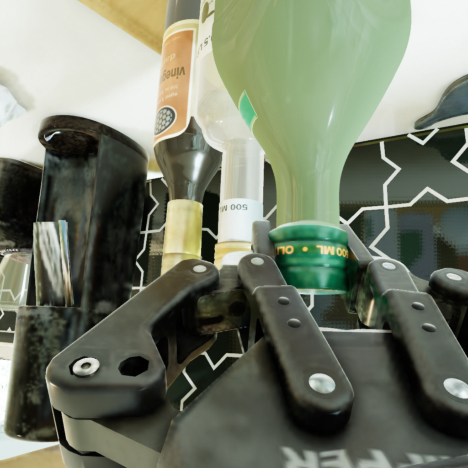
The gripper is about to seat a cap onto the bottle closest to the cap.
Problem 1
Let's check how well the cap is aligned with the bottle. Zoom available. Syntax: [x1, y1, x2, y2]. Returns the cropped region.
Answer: [250, 190, 360, 300]
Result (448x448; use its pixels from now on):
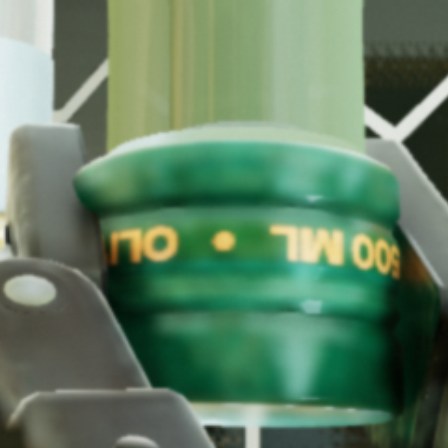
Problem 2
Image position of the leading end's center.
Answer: (232,174)
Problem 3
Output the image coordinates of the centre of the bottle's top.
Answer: (234,161)
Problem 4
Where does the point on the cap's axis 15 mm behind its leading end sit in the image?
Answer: (232,329)
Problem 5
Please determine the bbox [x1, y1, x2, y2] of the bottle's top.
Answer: [106, 126, 366, 191]
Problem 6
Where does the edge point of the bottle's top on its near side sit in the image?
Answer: (234,126)
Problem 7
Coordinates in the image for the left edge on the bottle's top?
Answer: (105,162)
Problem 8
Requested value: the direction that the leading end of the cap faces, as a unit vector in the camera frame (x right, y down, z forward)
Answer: [0.04, -0.98, 0.21]
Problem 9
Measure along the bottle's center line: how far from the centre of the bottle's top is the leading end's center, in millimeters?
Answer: 2 mm
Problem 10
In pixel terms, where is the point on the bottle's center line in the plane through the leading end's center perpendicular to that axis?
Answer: (234,183)
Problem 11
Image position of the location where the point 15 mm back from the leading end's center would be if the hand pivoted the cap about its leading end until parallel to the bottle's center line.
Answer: (232,328)
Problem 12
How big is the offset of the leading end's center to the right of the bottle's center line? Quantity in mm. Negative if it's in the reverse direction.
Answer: 0
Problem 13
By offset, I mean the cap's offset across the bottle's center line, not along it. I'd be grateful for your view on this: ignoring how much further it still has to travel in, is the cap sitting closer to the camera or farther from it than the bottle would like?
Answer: closer
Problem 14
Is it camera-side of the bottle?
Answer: Yes.
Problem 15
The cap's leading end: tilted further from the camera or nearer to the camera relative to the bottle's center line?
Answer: Nearer
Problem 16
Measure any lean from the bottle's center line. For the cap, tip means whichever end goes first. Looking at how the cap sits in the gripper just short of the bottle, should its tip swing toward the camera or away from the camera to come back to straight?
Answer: Its tip should swing 2° away from the camera.
